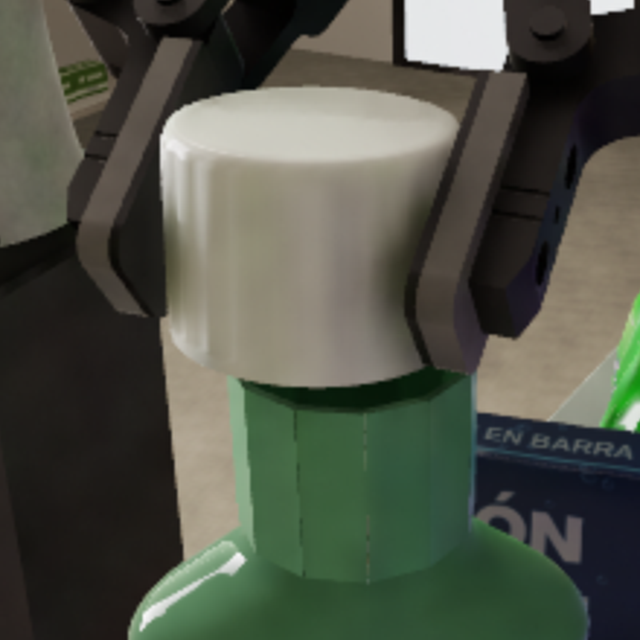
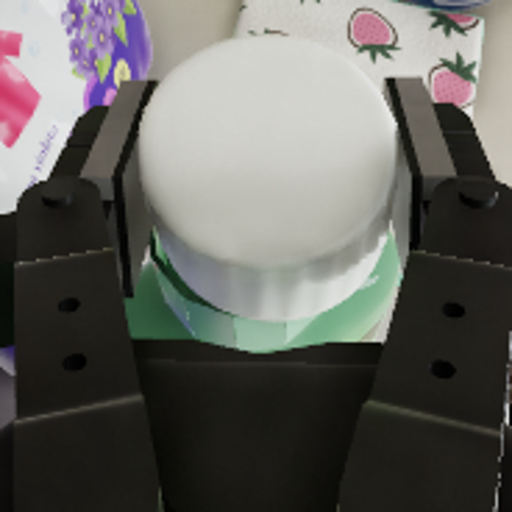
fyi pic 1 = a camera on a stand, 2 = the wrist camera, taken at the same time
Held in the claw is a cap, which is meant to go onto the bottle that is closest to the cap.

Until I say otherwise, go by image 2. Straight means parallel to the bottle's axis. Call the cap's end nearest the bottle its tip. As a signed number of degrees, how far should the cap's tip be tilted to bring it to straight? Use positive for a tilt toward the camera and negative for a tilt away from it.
+2.7°
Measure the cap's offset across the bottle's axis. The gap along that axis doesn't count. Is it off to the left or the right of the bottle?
right
